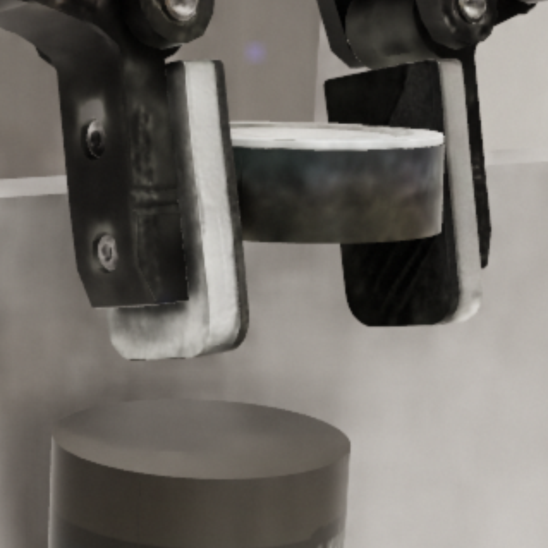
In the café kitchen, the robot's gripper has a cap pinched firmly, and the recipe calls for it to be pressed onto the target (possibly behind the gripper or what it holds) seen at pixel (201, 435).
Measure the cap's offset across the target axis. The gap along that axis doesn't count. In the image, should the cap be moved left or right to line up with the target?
Left
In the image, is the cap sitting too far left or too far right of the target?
Right
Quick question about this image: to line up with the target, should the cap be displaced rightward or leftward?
It should be displaced leftward.
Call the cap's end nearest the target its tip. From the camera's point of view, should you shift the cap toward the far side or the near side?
The near side
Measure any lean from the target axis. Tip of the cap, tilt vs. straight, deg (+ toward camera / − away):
2°
